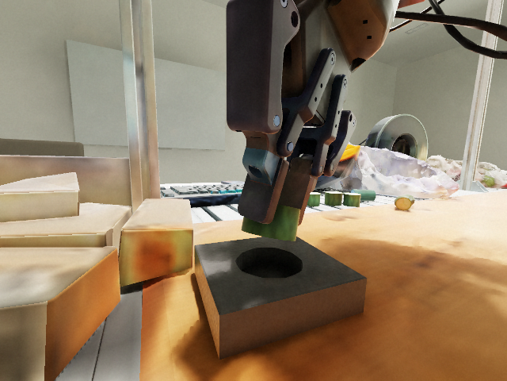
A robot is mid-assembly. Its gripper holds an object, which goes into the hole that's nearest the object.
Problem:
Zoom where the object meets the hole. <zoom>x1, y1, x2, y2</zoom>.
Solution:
<zoom>190, 170, 330, 310</zoom>
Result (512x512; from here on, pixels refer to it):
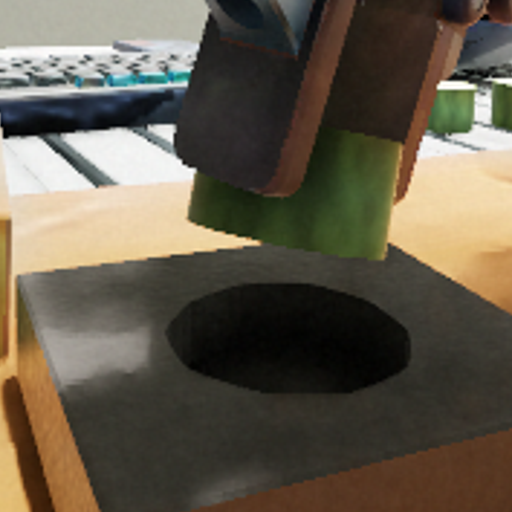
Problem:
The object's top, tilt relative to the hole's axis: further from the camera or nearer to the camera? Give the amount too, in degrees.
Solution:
Further, 14°
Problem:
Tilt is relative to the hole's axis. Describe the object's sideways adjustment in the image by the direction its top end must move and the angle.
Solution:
Left, 8°
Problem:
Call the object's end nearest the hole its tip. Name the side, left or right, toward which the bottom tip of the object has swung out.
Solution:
left
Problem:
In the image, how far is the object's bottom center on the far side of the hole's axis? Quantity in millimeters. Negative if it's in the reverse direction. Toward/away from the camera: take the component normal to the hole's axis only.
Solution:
12.5
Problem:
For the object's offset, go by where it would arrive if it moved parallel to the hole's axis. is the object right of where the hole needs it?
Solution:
no
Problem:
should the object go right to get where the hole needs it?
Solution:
yes
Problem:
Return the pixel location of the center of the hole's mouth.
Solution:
(288,331)
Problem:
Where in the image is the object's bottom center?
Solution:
(285,236)
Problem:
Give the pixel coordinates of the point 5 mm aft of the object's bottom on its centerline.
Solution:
(290,209)
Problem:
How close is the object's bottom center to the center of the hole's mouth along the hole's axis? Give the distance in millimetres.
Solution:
11.8 mm
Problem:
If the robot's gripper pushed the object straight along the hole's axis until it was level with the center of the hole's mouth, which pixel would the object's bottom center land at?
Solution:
(283,299)
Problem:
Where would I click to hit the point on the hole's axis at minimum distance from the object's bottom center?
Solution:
(291,263)
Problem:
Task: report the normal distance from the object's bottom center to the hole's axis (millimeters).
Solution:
12.6 mm
